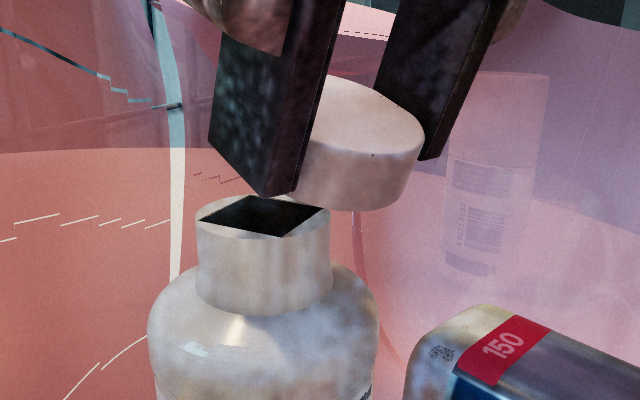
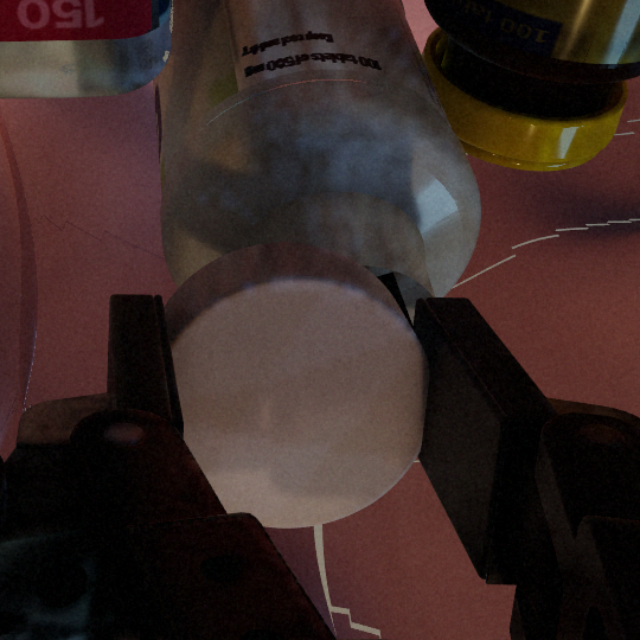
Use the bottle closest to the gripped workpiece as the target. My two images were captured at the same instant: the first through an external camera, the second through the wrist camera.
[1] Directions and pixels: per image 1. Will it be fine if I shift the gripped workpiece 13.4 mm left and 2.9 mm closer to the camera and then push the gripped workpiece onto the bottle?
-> No. Tilt the gripped workpiece's back end 13° left and 16° farther from the camera, pivoting on its leading end. Then make that move, and push it straight on.
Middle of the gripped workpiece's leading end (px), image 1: (322, 159)
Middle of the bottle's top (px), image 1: (263, 213)
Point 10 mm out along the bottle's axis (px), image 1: (262, 170)
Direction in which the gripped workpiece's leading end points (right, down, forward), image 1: [-0.26, 0.80, 0.54]
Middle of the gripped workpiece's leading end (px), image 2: (278, 365)
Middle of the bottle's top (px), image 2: (344, 336)
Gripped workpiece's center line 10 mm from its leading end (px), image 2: (288, 397)
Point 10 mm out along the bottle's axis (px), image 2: (355, 384)
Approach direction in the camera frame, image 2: [0.01, -0.63, 0.78]
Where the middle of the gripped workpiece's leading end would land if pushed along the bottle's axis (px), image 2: (269, 309)
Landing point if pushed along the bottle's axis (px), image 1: (322, 208)
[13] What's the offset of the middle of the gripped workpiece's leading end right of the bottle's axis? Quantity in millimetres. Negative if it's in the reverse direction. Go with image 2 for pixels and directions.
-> -10.4
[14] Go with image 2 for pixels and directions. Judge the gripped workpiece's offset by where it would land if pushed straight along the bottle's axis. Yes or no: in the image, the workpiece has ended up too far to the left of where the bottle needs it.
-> Yes
